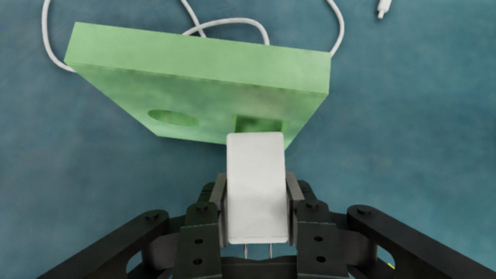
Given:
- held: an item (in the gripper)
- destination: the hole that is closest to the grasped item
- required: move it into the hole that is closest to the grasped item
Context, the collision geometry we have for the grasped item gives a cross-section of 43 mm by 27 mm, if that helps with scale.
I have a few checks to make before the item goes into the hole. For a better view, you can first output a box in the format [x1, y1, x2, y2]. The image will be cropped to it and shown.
[110, 50, 330, 270]
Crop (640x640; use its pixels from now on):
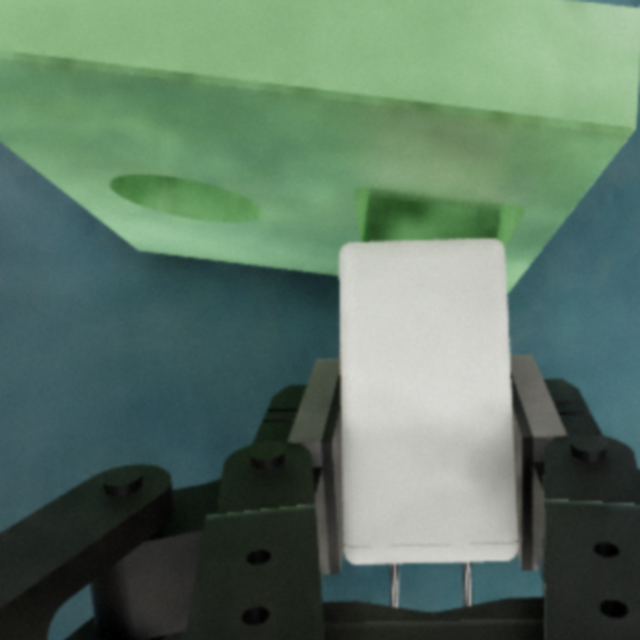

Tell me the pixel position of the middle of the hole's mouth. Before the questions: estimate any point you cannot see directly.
[433, 231]

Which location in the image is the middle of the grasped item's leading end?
[421, 258]

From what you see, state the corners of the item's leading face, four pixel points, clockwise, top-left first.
[338, 240], [505, 235], [483, 272], [357, 275]

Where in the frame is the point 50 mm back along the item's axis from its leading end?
[429, 537]

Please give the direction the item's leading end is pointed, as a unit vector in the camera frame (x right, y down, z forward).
[-0.03, -0.99, 0.15]

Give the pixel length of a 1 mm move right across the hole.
5.3

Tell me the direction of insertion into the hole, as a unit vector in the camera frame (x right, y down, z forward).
[0.12, -0.97, 0.22]

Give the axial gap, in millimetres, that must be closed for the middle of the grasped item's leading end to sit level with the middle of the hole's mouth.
6.0 mm

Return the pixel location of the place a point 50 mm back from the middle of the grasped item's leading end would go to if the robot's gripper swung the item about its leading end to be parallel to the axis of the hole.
[386, 538]

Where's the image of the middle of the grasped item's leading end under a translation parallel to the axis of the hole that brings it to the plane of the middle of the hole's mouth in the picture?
[424, 227]

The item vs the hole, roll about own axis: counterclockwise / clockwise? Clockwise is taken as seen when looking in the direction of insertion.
counterclockwise

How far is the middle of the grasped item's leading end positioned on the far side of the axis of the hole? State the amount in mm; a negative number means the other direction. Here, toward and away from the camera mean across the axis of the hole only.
-1.7

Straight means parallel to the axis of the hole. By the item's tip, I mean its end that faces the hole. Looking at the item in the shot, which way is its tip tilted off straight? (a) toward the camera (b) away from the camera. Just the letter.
a

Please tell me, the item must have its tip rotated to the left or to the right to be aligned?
To the right.

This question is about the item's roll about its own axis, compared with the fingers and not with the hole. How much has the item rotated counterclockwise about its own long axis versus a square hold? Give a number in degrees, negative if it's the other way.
0
